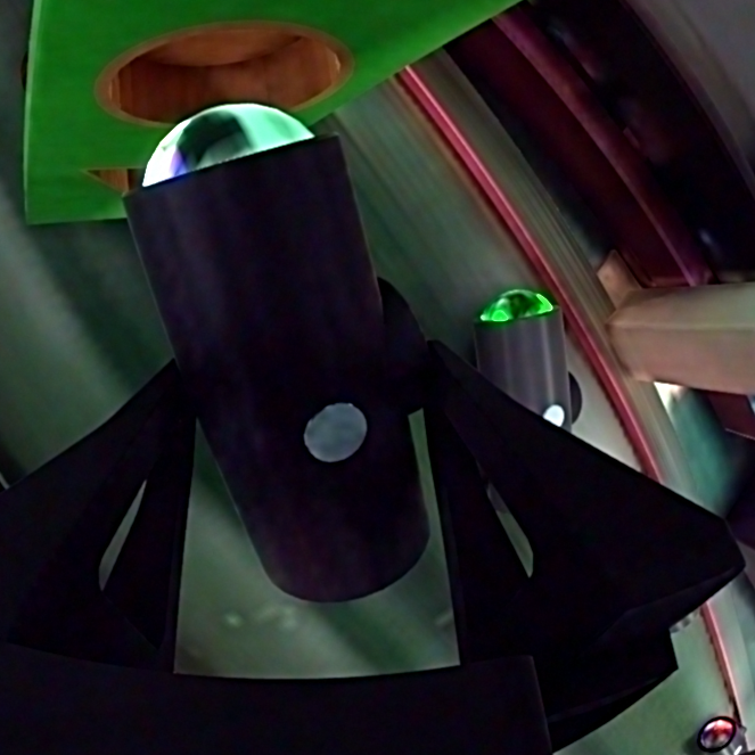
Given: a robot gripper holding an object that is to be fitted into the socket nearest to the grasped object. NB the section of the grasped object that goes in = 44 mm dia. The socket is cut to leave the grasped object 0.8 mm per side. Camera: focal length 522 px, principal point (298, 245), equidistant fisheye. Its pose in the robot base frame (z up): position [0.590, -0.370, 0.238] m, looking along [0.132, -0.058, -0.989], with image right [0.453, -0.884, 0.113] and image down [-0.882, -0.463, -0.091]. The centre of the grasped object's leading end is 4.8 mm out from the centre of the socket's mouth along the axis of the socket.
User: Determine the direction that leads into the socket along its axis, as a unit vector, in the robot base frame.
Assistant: [0.82, 0.58, 0.00]
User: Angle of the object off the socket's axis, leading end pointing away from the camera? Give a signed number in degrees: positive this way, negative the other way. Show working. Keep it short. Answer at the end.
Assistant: If it were straight, the object would be seen about 70° from end-on
It's seen about 84° from end-on
Its tail end leans 84 - 70 = 14° away from the camera, so its leading end points towards the camera
Final answer: -14
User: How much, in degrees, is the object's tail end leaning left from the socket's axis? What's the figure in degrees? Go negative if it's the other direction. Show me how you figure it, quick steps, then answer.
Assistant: Leading end at (214, 109)
50 mm back along its center line: (283, 346)
If it were straight, that would be at (247, 370)
The difference has a component of 40.2 px right
At about 5.09 px/mm, that's 40.2 / 5.09 = 7.9 mm
Its tail end leans asin(7.9 / 50) = 9° that way, so its leading end points left
Final answer: -9
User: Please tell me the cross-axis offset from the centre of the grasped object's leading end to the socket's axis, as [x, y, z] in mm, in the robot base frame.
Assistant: [1.5, -2.1, -0.1]
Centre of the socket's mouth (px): (225, 85)
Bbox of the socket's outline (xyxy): [109, 29, 339, 124]
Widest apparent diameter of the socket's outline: 231 px
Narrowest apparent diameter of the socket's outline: 91 px
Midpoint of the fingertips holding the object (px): (306, 370)
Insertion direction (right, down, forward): [-0.14, -0.99, 0.07]
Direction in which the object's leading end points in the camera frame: [-0.26, -0.95, -0.19]
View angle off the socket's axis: 67 degrees
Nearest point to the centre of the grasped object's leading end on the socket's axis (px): (227, 107)
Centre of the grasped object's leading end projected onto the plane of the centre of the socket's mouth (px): (212, 87)
